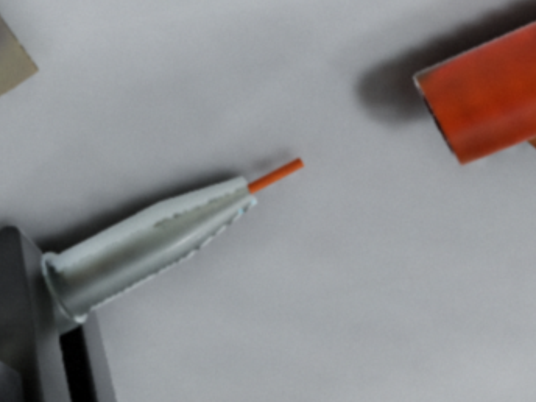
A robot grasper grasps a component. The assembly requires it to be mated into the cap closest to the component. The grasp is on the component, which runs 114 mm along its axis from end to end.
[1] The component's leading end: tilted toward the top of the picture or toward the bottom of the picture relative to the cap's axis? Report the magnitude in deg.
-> Up, 5.3°
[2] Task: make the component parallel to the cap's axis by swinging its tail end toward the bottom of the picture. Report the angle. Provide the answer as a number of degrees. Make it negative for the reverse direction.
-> -5.3
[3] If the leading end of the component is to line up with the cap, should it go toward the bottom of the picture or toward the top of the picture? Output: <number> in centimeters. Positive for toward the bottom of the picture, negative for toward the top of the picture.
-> 0.17
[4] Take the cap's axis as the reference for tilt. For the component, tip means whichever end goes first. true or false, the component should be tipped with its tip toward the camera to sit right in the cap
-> true
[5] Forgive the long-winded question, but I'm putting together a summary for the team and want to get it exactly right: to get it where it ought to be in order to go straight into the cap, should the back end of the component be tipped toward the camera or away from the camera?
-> Away
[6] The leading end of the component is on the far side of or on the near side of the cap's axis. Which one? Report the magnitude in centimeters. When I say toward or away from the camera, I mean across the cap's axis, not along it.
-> Unclear from this view: somewhere between 1.30 cm to the near side and 0.80 cm to the far side. A closer look or another angle would help.
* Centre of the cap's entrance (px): (435, 120)
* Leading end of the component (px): (301, 161)
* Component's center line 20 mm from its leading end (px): (173, 229)
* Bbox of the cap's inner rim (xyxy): [417, 85, 454, 156]
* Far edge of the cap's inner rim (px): (434, 120)
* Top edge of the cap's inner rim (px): (417, 84)
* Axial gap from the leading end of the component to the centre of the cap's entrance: 1.73 cm
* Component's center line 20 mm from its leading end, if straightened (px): (170, 216)
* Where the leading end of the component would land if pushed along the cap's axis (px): (428, 108)
